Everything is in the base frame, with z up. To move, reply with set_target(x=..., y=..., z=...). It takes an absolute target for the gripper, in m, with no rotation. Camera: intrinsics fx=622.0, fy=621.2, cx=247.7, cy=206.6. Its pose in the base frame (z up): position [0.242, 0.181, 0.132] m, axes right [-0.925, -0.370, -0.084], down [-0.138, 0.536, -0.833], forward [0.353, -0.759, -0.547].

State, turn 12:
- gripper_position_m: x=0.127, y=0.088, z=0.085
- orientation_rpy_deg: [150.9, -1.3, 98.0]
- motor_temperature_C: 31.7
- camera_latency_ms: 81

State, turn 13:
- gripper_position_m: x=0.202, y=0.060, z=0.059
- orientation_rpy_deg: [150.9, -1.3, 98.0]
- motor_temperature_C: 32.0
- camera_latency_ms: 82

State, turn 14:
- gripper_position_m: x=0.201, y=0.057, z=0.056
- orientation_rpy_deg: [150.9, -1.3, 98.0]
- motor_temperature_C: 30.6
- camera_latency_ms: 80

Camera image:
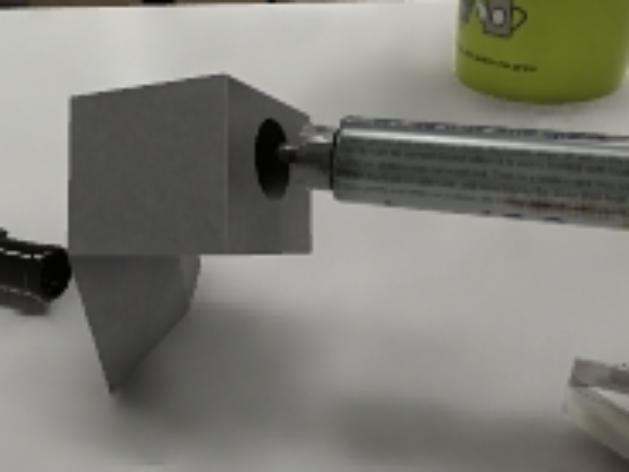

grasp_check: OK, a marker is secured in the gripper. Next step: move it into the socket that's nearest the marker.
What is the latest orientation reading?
[150.9, -1.3, 98.0]
